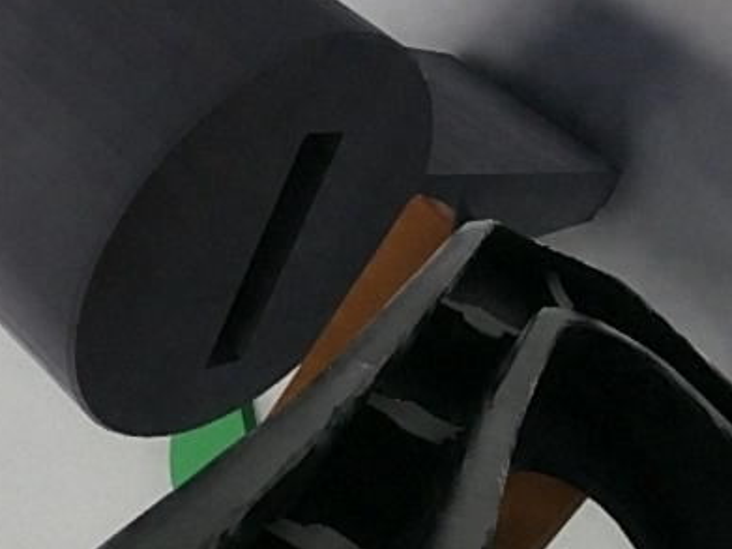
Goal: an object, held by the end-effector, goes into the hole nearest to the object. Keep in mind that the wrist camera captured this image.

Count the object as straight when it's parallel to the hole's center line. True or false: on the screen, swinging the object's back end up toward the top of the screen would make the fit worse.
False
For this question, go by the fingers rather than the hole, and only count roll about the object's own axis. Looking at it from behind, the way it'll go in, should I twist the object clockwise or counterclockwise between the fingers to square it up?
counterclockwise
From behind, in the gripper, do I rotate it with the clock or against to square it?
against
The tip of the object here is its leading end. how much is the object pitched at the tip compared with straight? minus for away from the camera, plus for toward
-3.7°
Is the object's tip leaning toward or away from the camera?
It's leaning away from the camera.
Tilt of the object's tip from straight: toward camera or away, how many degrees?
Away, 3.7°
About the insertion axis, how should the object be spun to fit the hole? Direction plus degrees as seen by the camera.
CCW 11.1°
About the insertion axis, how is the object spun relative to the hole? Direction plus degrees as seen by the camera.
CW 11.1°
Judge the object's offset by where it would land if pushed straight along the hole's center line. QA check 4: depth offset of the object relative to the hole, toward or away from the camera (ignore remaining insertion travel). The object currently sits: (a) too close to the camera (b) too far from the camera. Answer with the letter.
a
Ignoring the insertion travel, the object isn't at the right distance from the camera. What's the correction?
Move it farther from the camera.
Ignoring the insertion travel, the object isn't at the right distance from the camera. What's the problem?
It's too close to the camera.
